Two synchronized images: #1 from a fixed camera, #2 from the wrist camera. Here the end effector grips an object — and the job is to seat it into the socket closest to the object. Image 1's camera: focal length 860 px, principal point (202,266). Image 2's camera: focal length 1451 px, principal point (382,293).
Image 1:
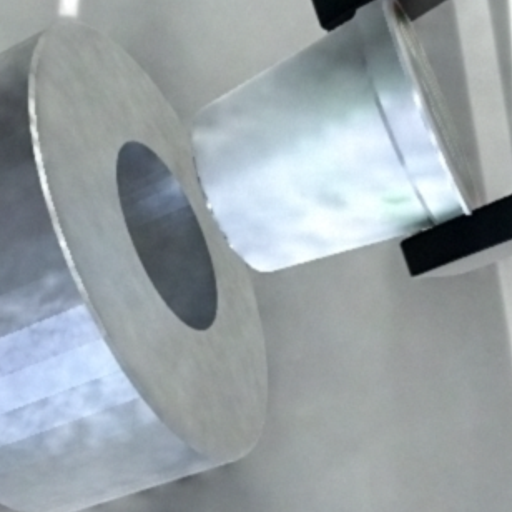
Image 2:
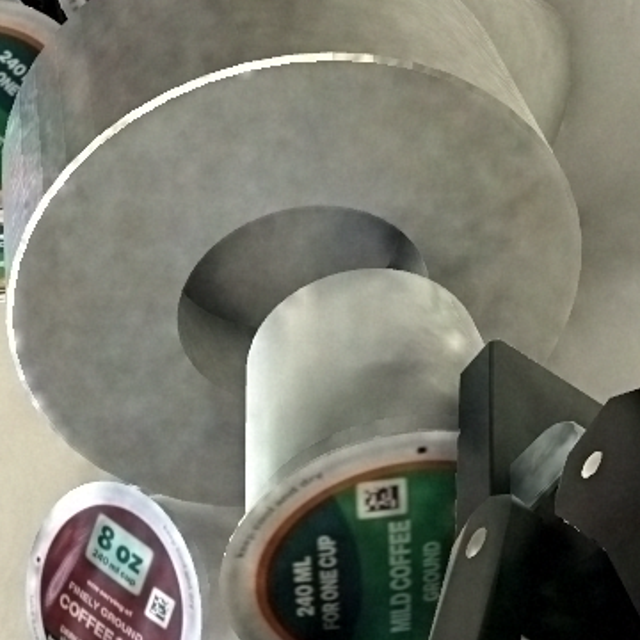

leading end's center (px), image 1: (229,193)
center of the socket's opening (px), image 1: (170,234)
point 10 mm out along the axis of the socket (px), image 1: (213,216)
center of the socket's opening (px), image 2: (305,309)
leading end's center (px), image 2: (361,353)
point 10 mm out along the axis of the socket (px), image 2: (316,350)
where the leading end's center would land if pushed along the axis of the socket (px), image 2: (344,299)
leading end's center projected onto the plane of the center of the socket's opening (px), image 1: (173,217)
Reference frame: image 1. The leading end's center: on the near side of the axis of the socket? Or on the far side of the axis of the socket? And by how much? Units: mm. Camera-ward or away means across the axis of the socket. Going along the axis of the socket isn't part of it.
5.8 mm to the far side
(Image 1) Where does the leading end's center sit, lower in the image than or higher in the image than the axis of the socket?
higher
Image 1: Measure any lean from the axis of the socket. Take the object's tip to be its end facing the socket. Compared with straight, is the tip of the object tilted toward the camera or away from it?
The tip is tilted 4° away from the camera.
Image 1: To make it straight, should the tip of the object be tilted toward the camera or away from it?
The tip should be tilted 4° toward the camera.
